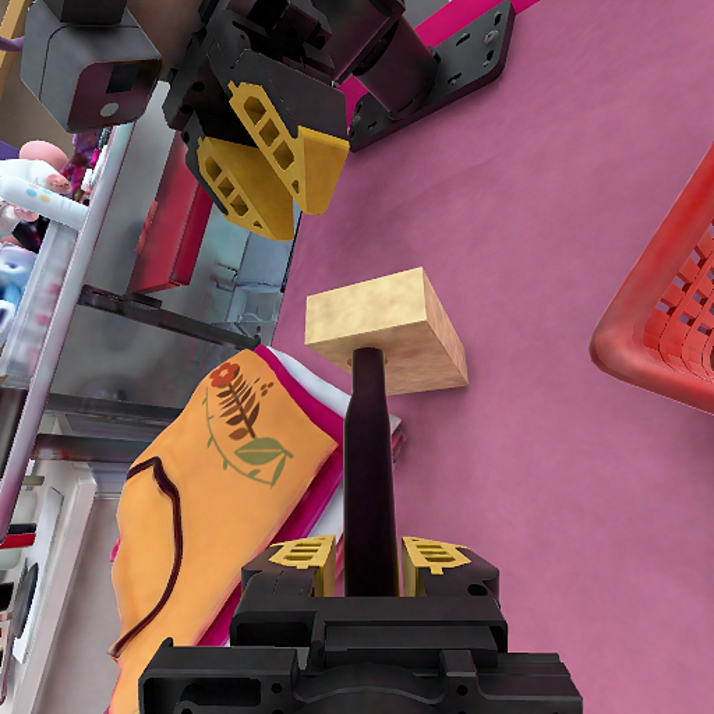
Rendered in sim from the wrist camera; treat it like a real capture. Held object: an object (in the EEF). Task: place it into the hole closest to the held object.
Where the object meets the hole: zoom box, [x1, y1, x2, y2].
[240, 280, 470, 510]
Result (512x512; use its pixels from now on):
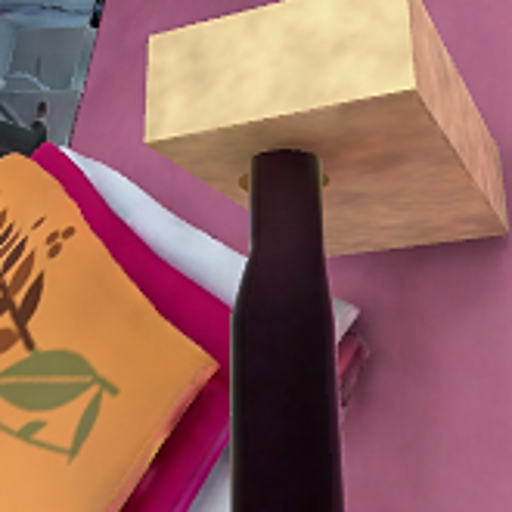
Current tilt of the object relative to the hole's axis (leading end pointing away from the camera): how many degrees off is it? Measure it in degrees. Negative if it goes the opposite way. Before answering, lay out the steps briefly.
If it were straight, the object would be seen about 68° from end-on
It's seen about 69° from end-on
Its rear end leans 69 - 68 = 1° further from the camera, so its leading end points nearer to the camera
=> -1
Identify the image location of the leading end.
[284, 159]
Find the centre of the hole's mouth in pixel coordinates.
[283, 182]
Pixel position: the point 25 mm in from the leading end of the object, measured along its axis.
[284, 259]
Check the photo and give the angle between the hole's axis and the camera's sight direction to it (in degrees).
70
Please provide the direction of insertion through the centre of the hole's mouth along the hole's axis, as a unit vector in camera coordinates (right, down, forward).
[-0.01, -0.93, 0.36]
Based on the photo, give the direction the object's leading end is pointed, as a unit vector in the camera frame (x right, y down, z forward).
[0.01, -0.94, 0.35]
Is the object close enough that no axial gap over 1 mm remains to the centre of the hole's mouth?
yes
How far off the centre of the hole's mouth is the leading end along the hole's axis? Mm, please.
0.3 mm
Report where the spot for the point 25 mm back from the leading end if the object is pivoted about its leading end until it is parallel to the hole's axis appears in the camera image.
[286, 258]
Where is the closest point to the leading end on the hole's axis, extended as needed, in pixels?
[283, 183]
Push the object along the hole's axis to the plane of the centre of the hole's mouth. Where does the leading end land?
[284, 158]
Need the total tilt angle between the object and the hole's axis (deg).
1
